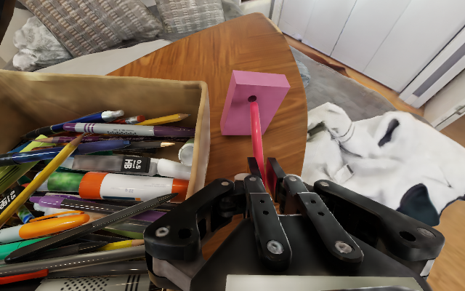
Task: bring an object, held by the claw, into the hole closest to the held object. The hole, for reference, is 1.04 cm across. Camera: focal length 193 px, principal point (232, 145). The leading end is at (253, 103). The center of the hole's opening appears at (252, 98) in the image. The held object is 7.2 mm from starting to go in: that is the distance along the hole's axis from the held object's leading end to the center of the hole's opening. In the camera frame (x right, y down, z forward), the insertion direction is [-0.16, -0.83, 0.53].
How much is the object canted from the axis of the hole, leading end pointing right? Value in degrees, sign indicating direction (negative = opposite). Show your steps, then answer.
Leading end at (253, 103)
50 mm back along its center line: (256, 141)
If it were straight, that would be at (264, 140)
The difference has a component of 8.0 px left
At about 1.05 px/mm, that's 8.0 / 1.05 = 7.6 mm
Its back end leans asin(7.6 / 50) = 9° that way, so its leading end points right
Final answer: 9

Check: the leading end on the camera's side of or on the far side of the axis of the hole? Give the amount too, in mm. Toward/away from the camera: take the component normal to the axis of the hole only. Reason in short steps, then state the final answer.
Leading end at (253, 103), hole at (252, 98)
Gap along the axis ≈ 7.2 mm
Pushed straight in, it lands at (252, 98)
Its miss has a component of 0.0 px away from the camera
Scale that way ≈ 0.63 px/mm
Offset = 0.0 / 0.63 = 0.0 mm
Final answer: 0.0 mm
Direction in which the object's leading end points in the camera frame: [0.00, -0.85, 0.52]
